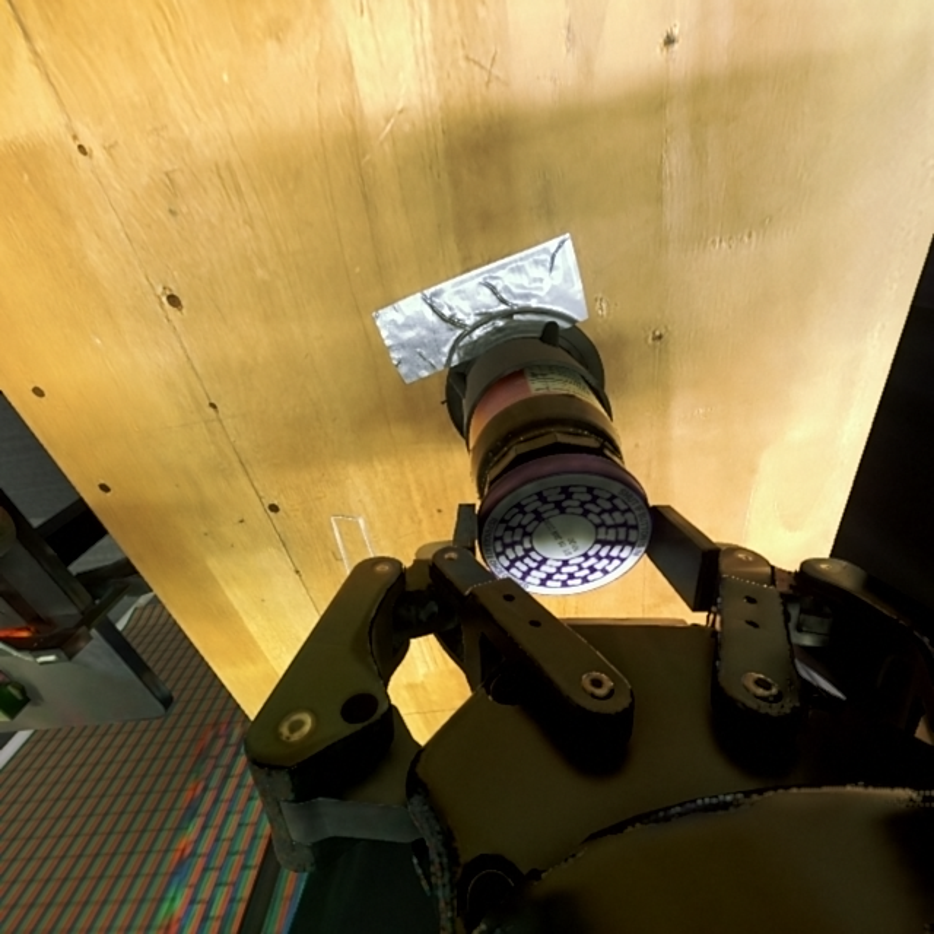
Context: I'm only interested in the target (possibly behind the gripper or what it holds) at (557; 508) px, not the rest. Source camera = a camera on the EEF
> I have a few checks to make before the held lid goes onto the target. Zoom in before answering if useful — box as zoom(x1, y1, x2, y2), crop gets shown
zoom(400, 320, 660, 580)
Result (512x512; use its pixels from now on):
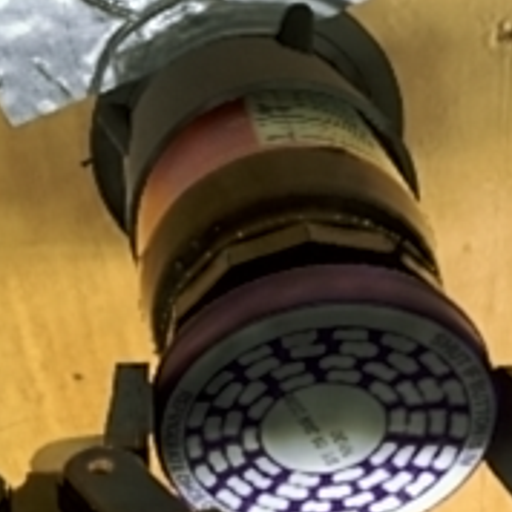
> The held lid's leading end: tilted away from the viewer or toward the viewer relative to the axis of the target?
toward
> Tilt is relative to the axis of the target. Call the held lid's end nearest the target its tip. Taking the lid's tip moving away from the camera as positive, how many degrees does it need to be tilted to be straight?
5°
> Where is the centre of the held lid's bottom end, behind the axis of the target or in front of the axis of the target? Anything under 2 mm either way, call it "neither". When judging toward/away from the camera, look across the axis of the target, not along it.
behind
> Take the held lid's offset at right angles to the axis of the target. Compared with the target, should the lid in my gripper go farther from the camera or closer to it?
It should go closer to the camera.
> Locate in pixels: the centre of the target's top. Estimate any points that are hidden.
(311, 372)
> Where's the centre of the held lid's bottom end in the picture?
(316, 403)
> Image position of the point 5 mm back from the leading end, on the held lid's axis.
(320, 421)
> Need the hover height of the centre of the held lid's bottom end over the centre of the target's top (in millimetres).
5.8
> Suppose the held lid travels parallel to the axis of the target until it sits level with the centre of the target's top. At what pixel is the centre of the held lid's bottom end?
(311, 386)
